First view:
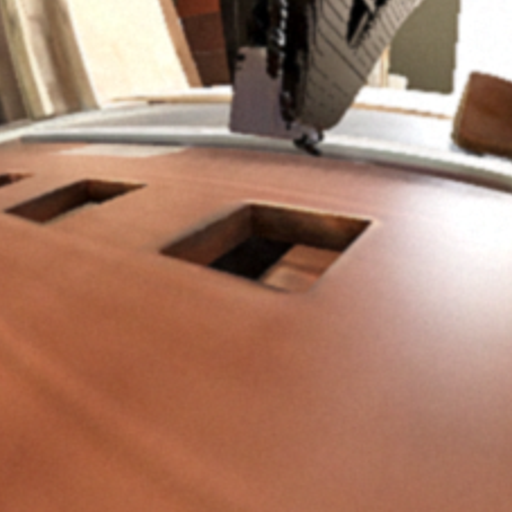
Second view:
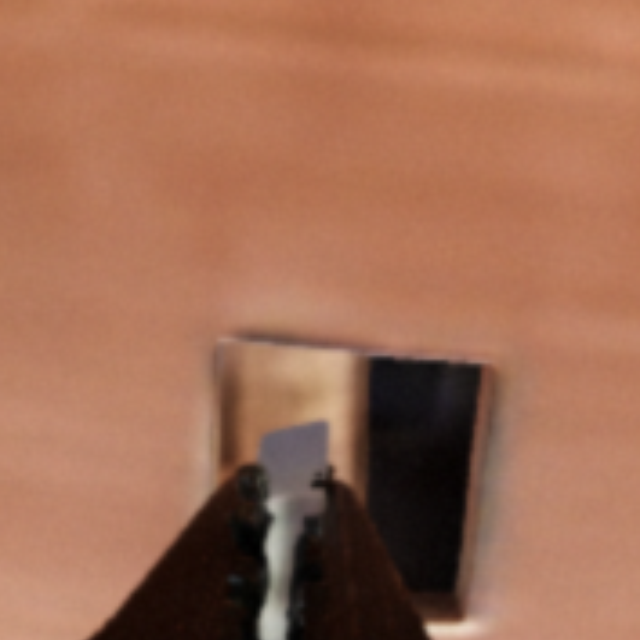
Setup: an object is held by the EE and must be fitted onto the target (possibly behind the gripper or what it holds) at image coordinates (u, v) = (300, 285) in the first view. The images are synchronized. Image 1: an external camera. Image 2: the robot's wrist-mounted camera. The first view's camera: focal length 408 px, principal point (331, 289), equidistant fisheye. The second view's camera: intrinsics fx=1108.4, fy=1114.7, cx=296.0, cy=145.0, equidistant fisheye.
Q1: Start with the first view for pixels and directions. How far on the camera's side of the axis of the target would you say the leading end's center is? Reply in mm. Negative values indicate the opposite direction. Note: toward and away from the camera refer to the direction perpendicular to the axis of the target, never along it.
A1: 7
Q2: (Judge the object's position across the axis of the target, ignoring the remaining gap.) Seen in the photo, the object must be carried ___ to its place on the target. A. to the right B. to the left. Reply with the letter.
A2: A
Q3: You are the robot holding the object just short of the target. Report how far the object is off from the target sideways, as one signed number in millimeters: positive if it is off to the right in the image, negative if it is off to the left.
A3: -4 mm
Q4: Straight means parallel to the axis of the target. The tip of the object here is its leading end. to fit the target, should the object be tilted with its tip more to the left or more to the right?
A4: right
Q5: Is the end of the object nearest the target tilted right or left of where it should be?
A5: left
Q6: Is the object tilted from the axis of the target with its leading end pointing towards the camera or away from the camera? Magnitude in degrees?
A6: towards, 10.1°
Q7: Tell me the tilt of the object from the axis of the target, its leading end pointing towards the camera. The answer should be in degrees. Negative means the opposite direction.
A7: 10.1
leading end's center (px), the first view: (279, 138)
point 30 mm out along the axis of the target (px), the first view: (303, 132)
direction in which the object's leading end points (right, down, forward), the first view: [-0.13, 0.94, 0.32]
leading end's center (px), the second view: (288, 499)
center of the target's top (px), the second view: (290, 460)
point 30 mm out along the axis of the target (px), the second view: (279, 571)
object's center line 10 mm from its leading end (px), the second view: (281, 563)
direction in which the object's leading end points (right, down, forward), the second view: [0.05, -0.28, 0.96]
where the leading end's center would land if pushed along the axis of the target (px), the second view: (297, 401)
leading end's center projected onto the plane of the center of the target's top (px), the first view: (280, 302)
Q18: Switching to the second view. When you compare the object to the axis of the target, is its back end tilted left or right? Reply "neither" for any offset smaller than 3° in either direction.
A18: neither
